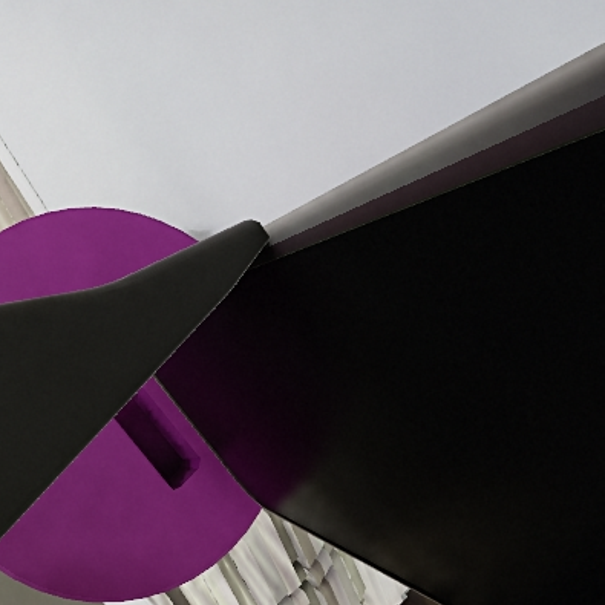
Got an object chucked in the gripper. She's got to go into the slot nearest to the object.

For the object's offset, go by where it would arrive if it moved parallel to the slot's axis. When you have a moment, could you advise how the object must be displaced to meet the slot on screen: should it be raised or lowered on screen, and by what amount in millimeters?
Raised, 11.7 mm
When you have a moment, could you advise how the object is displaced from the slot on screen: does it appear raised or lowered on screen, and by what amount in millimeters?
Lowered, 11.7 mm
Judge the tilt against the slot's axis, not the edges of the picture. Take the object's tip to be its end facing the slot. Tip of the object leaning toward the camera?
No
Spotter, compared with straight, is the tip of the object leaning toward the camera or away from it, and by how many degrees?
Away from the camera, 9°
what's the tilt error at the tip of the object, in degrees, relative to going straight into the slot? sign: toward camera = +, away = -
-9°
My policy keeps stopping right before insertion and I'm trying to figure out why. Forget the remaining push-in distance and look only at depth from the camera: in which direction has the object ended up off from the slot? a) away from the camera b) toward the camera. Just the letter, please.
a
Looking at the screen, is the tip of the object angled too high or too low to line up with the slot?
Too high
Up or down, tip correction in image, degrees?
Down 7°
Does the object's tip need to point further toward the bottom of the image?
Yes
